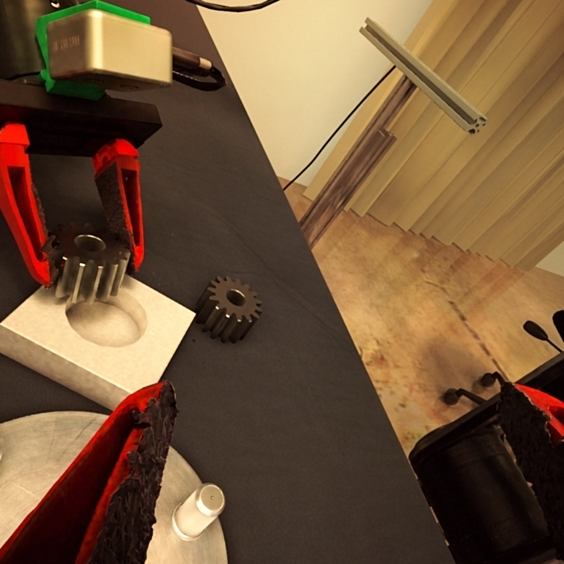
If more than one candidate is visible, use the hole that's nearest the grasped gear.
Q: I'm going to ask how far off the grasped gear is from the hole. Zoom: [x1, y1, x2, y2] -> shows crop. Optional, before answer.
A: [0, 170, 220, 390]
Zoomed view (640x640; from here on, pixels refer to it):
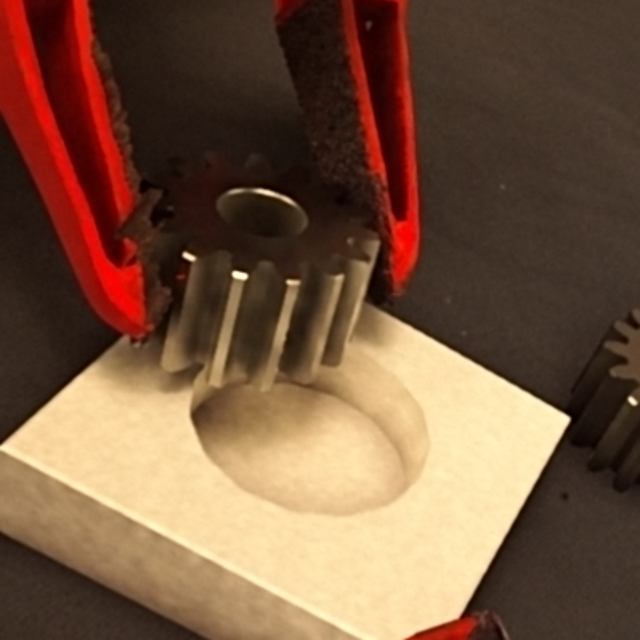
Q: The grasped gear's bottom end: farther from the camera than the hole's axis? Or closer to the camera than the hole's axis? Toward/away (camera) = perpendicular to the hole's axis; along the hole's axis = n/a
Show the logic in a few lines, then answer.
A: Leading end at [236, 321], hole at [315, 421]
Gap along the axis ≈ 5.7 mm
Pushed straight in, it lands at [229, 340]
Its miss has a component of 47.5 px farther from the camera
Scale that way ≈ 3.77 px/mm
Offset = 47.5 / 3.77 = 12.6 mm
Final answer: farther
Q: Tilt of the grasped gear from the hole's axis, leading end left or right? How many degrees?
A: right, 6°
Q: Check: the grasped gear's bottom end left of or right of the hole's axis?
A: left
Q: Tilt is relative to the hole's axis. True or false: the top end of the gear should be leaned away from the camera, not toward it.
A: False
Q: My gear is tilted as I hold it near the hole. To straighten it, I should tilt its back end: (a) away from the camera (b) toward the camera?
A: b
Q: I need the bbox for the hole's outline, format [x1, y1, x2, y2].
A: [191, 335, 430, 516]
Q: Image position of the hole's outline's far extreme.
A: [343, 344]
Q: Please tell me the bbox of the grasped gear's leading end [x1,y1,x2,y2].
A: [113, 256, 349, 391]
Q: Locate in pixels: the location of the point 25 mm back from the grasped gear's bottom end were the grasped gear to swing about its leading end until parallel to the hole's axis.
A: [272, 228]
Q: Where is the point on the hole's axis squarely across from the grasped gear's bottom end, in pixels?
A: [324, 401]
